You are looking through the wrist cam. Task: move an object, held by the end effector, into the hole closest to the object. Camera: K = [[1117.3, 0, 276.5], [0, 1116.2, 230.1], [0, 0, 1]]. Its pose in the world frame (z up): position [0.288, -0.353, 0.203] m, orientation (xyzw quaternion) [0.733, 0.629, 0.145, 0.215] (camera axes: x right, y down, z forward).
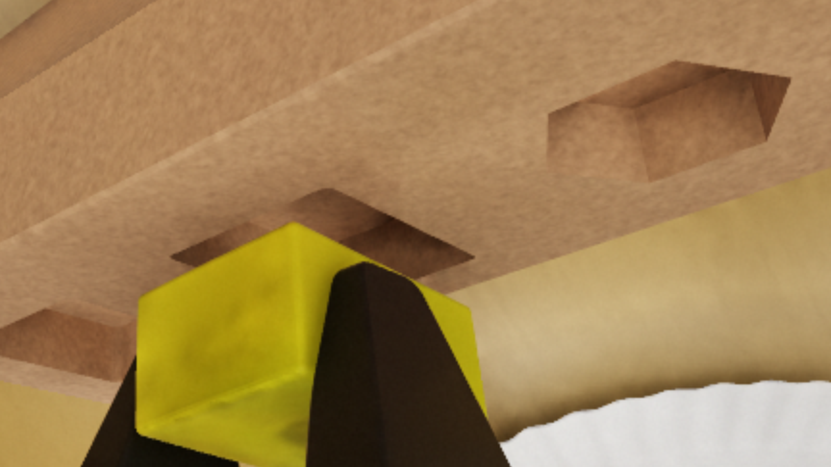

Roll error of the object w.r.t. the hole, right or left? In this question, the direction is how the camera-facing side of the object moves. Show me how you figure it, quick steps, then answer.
Across its leading end, its midline runs from (229, 330) to (392, 263)
Matched to the hole, that would run from (225, 328) to (396, 265)
So it's rolled about 3° left
=> left
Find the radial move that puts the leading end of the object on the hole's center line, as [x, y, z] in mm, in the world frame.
[12.6, 1.1, -9.3]
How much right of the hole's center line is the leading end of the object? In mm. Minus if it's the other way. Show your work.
Leading end at (306, 298), hole at (324, 257)
Gap along the axis ≈ 11.8 mm
Pushed straight in, it lands at (300, 211)
Its miss has a component of 21.3 px left
Scale that way ≈ 7.57 px/mm
Offset = 21.3 / 7.57 = 2.8 mm
=> -2.8
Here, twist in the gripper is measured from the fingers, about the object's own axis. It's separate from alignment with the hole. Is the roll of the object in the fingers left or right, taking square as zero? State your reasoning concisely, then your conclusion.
Across its leading end, its midline runs from (229, 330) to (392, 263)
Square in the fingers, that would run from (226, 328) to (396, 265)
So it's rolled about 3° left
=> left
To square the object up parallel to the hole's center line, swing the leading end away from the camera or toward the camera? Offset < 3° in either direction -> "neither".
toward
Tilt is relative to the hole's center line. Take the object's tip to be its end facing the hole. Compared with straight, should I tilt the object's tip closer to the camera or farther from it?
Closer to the camera.
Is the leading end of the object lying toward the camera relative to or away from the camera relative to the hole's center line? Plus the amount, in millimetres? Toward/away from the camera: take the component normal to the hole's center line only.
15.4 mm toward
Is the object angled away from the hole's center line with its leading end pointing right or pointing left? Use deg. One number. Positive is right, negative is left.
+3
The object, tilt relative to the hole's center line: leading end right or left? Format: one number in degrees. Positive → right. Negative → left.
+3
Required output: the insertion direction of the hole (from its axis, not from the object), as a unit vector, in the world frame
[-0.60, 0.00, -0.80]
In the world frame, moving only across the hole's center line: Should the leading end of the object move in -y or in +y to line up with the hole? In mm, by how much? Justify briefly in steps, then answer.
Move right ≈ 2.8 mm, along [0.09, 0.99, -0.07]
Move away from the camera ≈ 15.4 mm, along [0.80, -0.11, -0.59]
y: 2.8 × 0.99 + 15.4 × -0.11 = 1.1 mm
=> 1.1 mm +y
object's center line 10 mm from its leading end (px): (306, 376)
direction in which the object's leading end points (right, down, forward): [0.01, -0.88, 0.48]
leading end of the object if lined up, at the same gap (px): (330, 337)
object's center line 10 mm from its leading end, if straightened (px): (311, 378)
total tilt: 5°
